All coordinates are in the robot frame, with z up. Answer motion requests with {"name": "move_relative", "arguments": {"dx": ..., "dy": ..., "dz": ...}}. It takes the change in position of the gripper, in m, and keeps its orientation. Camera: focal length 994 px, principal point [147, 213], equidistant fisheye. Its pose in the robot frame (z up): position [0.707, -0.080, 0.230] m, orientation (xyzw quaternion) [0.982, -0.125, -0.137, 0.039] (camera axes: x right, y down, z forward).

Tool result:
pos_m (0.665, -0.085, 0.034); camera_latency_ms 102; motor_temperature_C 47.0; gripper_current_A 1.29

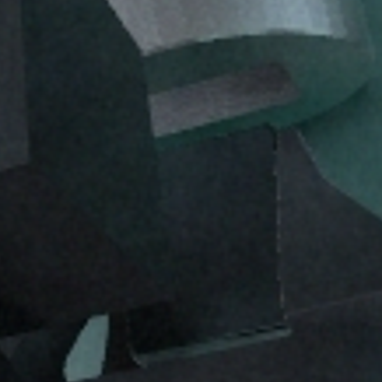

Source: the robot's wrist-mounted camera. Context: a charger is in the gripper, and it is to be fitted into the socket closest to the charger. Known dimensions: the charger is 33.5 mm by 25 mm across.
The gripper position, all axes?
(0.665, -0.085, 0.034)
